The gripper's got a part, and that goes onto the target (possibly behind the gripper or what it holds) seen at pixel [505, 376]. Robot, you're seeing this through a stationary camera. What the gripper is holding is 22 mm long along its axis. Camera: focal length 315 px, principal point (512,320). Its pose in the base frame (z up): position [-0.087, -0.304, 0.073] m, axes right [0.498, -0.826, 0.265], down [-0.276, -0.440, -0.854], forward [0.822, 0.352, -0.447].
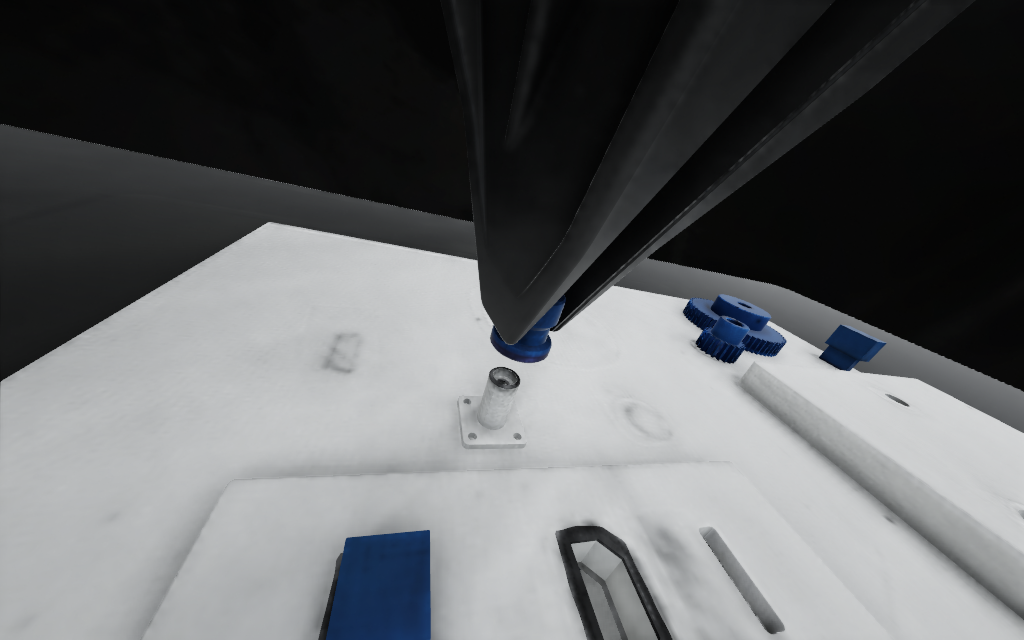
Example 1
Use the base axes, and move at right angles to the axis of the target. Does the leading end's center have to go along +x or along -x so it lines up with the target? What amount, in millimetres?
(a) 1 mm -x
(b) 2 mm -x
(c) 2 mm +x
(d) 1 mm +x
d
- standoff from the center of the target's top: 11 mm
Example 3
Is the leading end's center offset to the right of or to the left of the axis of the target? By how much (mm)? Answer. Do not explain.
1 mm right
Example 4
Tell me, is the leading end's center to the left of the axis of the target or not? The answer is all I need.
no
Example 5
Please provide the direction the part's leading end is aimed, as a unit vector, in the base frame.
[0.02, 0.00, -1.00]
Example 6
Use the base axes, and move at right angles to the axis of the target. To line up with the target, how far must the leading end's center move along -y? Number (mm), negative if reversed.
-1
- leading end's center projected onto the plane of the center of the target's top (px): (507,381)
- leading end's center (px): (519,345)
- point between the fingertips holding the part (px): (517,317)
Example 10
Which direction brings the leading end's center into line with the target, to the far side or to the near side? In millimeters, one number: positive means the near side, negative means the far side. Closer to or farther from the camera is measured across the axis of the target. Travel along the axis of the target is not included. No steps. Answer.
-2
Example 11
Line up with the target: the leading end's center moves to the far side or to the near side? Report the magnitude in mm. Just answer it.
2 mm to the far side
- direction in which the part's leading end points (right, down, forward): [-0.25, 0.85, 0.46]
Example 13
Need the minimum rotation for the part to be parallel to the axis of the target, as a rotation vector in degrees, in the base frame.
[0, 1, 0]
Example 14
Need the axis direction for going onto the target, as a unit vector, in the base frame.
[0.00, 0.00, -1.00]
